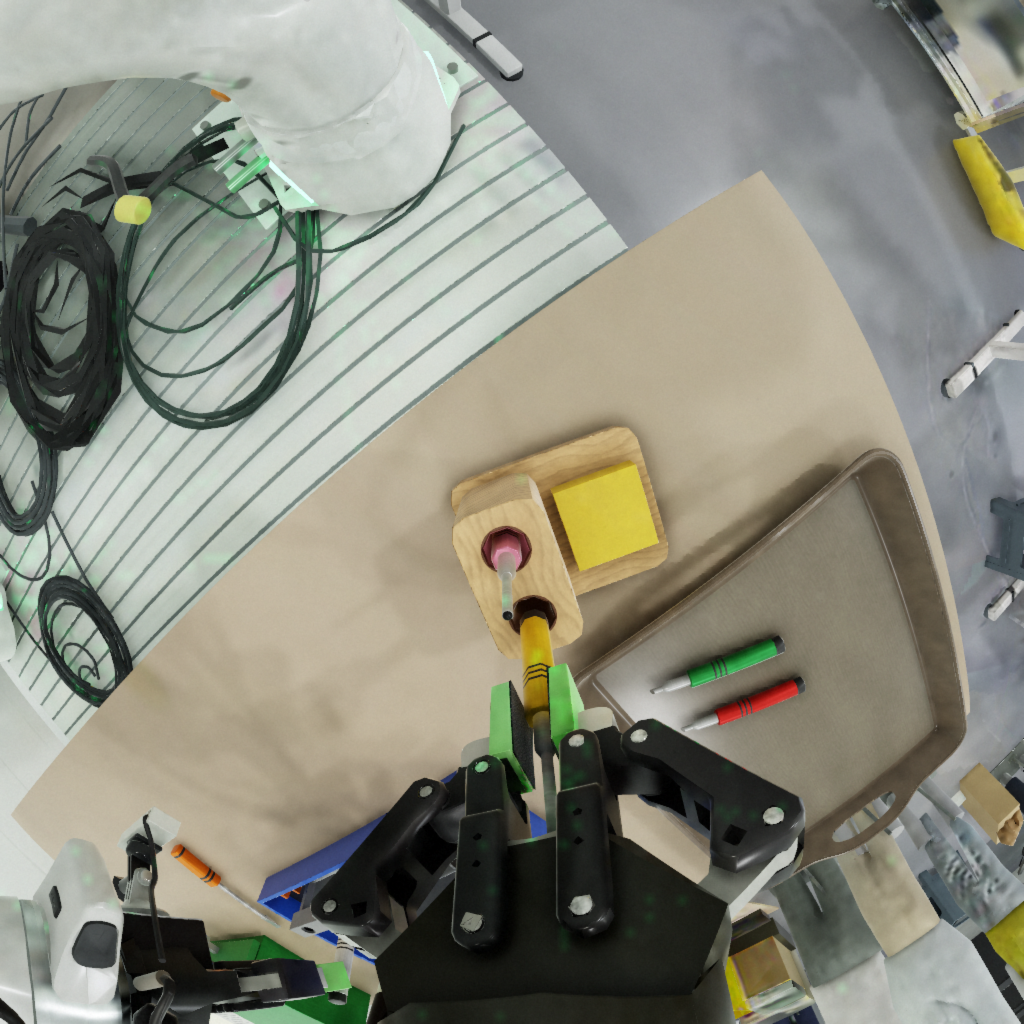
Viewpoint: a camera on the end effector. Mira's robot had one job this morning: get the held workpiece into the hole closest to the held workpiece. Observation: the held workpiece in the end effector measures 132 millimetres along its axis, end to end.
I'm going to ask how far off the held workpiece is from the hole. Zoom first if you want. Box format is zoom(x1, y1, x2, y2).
zoom(490, 580, 600, 690)
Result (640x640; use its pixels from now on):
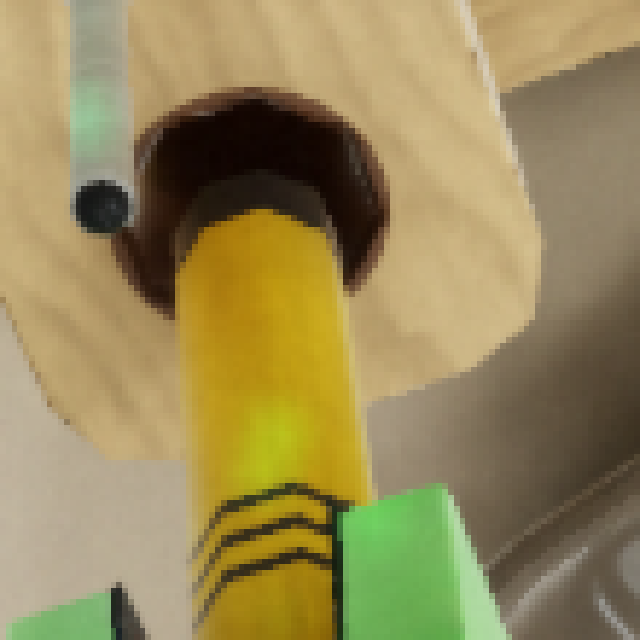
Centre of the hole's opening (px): (249, 215)
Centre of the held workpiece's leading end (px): (255, 234)
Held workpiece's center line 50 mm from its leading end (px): (288, 581)
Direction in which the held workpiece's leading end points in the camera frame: [-0.01, -0.31, 0.95]
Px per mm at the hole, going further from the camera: 10.3
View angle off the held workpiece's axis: 30.0°
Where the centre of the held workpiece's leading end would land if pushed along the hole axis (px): (253, 219)
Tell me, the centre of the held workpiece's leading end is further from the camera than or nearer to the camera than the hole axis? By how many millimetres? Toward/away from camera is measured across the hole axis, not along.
Further, 0.4 mm
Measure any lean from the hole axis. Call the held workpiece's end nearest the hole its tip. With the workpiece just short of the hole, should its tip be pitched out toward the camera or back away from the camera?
Back away from the camera
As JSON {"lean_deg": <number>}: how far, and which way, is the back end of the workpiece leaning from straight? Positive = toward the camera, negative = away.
{"lean_deg": -2.4}
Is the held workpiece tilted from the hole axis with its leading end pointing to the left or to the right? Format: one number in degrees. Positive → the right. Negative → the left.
0.7
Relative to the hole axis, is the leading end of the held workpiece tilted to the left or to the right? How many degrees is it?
Right, 0.7°
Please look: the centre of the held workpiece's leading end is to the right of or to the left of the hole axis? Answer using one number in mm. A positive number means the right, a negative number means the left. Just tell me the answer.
0.3
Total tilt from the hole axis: 2.5°
